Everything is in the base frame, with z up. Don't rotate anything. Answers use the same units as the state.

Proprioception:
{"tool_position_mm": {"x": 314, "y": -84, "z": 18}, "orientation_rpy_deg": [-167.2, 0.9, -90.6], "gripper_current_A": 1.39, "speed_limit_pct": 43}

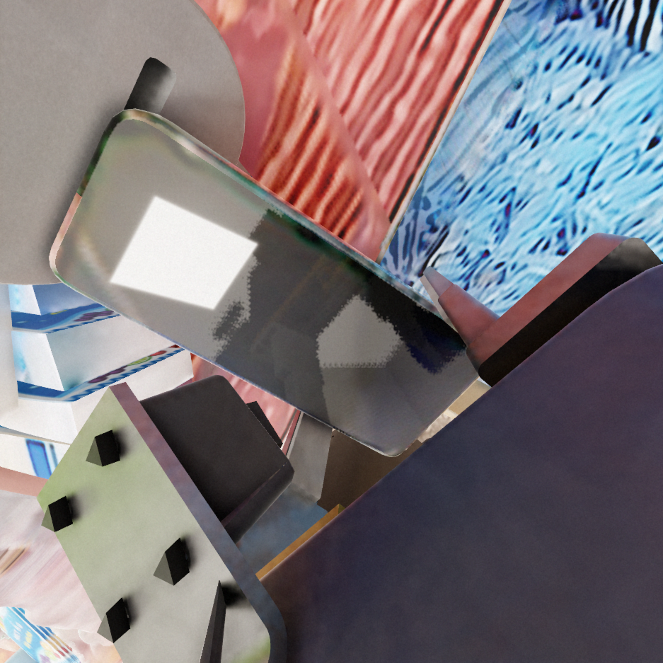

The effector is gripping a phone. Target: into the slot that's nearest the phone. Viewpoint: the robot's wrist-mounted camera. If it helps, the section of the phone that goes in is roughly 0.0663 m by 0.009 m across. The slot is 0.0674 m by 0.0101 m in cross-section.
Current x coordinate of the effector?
314 mm
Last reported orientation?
[-167.2, 0.9, -90.6]
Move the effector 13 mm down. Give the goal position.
{"x": 314, "y": -84, "z": 5}
